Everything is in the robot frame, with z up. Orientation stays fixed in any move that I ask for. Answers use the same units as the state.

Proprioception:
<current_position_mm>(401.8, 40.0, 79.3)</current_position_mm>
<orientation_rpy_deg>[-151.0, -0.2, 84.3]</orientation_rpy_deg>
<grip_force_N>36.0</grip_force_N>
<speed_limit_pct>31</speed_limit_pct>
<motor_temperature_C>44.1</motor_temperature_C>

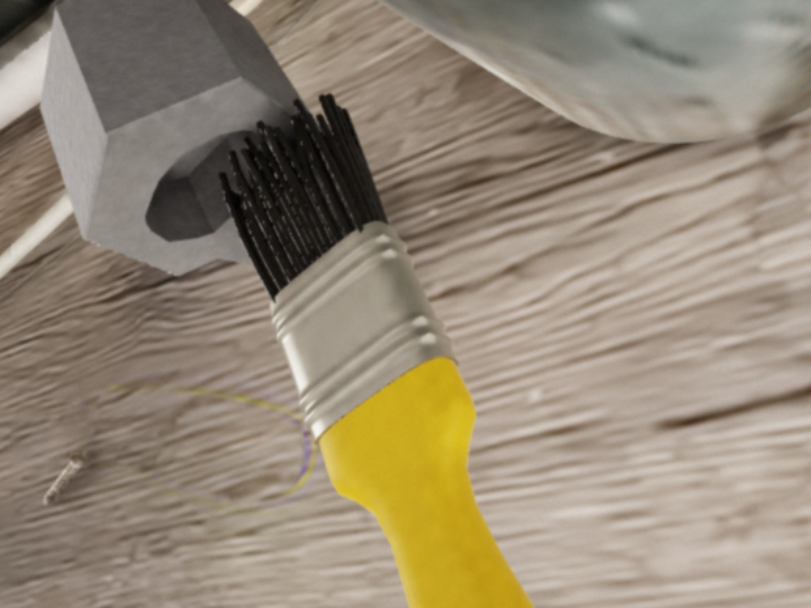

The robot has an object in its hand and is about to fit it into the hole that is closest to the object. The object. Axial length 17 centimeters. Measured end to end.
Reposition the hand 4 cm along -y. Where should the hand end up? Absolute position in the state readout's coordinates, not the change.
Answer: (401.8, 0.0, 79.3)

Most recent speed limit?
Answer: 31%
